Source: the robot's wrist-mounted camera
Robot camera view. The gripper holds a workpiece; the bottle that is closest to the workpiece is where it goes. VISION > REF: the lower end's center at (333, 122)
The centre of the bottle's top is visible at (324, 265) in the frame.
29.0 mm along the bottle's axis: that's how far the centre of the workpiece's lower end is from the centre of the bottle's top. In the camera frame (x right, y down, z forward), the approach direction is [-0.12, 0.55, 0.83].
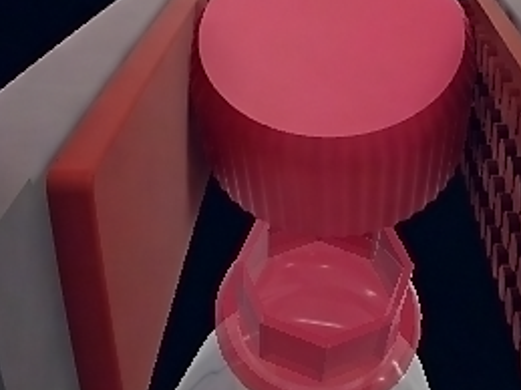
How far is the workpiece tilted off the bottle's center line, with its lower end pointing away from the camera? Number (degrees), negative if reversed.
1

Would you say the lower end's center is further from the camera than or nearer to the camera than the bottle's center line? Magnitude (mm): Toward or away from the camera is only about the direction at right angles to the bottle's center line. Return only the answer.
3 mm further

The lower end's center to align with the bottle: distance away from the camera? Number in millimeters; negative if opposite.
-3

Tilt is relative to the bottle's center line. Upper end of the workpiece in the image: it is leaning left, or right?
left

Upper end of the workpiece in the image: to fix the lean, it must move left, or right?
right

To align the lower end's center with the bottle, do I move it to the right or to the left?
Right

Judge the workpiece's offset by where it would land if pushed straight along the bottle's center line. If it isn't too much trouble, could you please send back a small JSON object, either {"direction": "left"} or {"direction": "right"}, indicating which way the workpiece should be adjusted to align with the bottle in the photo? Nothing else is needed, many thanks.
{"direction": "right"}

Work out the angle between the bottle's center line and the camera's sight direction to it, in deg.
29

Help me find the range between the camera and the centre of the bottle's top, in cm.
13.1 cm

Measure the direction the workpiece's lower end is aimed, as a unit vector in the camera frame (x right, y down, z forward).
[-0.03, 0.54, 0.84]

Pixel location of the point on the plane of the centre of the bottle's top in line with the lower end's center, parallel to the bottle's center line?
(319, 248)

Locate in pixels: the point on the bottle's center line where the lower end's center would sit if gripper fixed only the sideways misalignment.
(340, 142)
